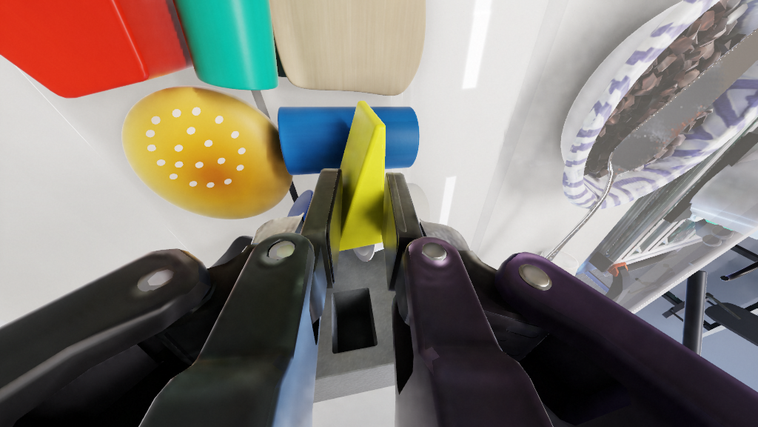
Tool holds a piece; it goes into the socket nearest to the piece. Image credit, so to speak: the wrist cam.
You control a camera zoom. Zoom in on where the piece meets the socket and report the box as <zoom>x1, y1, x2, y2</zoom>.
<zoom>130, 30, 510, 410</zoom>
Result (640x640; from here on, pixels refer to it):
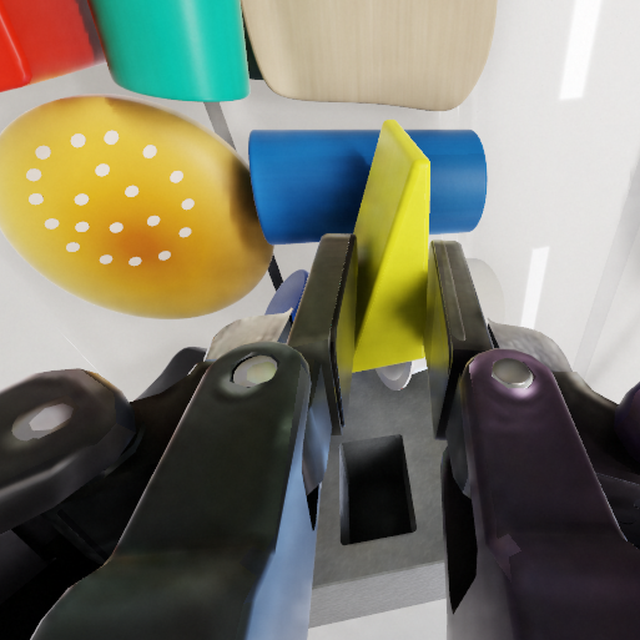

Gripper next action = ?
Turn the piece 4° clockwise, as seen from its rear end. Move the piece 5.0 mm left and 18.3 mm to the near side. Then slide it straight in.

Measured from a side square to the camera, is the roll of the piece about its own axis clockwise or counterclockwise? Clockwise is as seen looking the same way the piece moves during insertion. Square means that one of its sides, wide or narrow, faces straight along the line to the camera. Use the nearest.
counterclockwise

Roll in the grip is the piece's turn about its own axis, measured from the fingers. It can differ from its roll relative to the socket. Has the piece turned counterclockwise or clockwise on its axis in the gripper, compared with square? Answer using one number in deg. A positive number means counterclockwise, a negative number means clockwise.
11

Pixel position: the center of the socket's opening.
(374, 483)

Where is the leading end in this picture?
(376, 326)

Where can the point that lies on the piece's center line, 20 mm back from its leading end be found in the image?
(369, 263)

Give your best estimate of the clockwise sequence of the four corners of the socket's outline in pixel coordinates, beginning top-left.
(339, 443), (402, 433), (417, 531), (340, 546)

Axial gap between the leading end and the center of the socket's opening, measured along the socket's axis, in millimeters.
48.2 mm

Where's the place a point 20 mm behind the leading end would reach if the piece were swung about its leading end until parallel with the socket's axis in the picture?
(371, 262)
